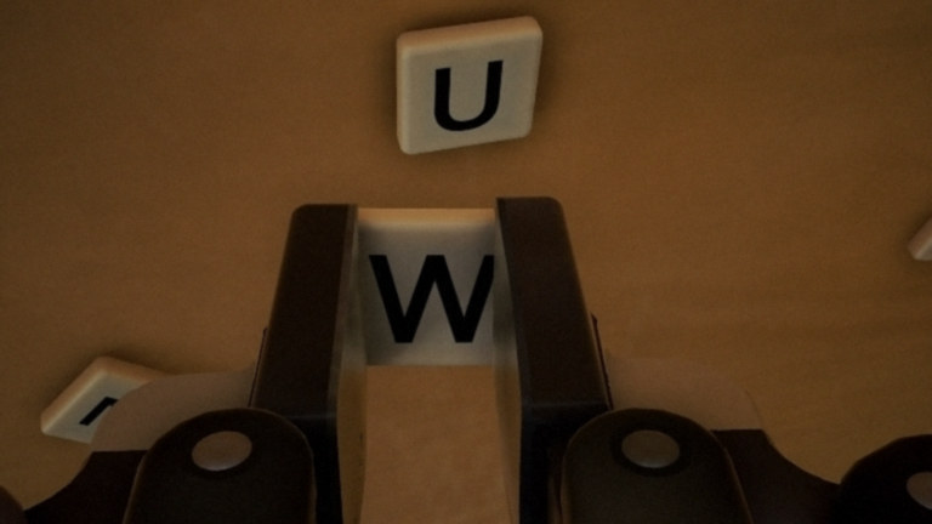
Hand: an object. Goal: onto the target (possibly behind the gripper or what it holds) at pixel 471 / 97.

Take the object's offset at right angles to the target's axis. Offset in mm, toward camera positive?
2.9 mm

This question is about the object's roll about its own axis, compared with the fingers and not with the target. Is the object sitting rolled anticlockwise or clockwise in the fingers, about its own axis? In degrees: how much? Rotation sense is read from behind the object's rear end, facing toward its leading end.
Clockwise, 1.6°

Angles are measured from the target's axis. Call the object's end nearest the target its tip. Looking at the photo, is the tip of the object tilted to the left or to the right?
To the right.

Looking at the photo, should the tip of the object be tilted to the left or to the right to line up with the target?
To the left.

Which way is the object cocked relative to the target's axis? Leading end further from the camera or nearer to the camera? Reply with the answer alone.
Further

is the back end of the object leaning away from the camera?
no

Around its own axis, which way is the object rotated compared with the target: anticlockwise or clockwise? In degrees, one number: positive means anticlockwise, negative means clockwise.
-2.2

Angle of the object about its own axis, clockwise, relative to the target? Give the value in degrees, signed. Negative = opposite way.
2.2

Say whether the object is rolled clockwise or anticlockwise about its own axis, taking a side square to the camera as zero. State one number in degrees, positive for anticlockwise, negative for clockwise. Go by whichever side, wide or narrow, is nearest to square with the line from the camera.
-2.8

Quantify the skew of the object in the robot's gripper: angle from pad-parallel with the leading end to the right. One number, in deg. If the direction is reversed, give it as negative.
-0.3

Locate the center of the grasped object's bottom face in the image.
(430, 280)

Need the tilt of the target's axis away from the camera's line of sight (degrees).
44.4°

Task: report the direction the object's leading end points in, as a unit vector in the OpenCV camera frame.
[-0.05, -0.48, 0.88]

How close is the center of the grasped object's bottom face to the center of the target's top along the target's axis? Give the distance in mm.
28.4 mm

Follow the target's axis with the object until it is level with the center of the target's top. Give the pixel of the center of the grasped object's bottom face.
(378, 113)

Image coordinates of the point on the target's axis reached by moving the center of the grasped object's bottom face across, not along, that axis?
(536, 258)
